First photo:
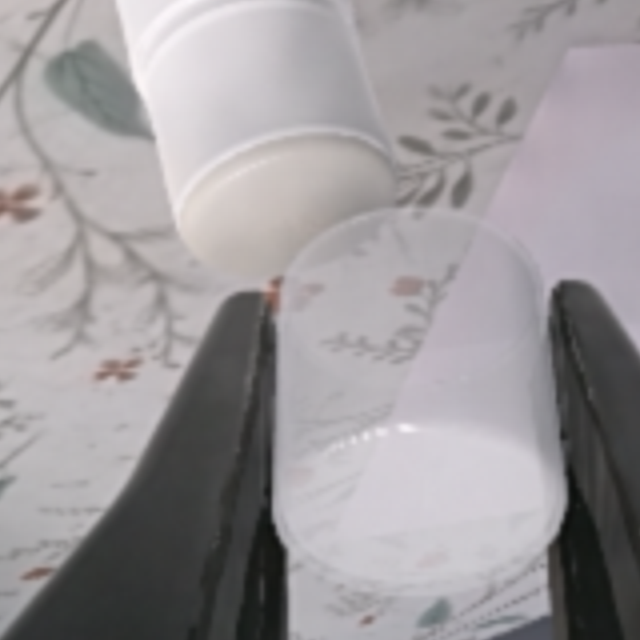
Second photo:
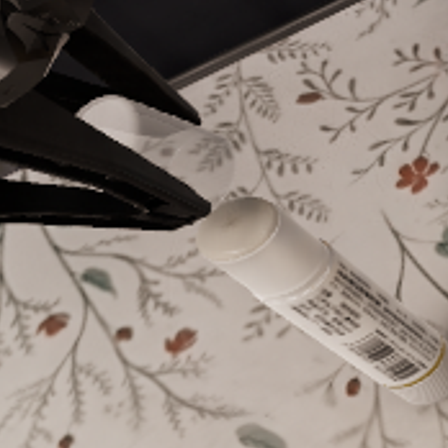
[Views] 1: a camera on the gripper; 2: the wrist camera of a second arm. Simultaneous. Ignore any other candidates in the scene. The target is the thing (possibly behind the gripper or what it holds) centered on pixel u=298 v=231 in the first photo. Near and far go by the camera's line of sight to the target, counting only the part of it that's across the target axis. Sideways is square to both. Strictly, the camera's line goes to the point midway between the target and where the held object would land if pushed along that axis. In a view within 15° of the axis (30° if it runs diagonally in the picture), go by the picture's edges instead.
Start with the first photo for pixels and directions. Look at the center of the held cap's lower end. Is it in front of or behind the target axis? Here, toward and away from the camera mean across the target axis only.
Behind

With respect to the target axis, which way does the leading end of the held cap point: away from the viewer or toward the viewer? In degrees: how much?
Away, 16 deg

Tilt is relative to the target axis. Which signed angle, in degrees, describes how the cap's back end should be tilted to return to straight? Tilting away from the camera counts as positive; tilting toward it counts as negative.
+16°

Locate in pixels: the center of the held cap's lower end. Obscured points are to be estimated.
(411, 302)

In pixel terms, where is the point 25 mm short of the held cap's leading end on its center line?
(420, 516)

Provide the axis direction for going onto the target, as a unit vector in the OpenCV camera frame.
[-0.29, -0.78, 0.55]

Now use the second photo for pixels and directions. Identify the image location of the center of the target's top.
(229, 222)

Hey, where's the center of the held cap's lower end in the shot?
(200, 175)

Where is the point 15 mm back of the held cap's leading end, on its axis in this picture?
(141, 154)

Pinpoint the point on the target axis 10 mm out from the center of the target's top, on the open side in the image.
(200, 200)

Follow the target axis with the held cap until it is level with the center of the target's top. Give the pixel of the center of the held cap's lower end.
(232, 199)

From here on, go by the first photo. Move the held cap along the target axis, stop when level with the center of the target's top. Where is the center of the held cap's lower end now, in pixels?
(381, 211)

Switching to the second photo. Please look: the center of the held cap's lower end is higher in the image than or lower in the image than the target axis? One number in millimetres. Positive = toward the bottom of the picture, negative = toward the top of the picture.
-5

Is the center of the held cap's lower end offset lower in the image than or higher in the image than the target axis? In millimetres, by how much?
Higher, 5 mm
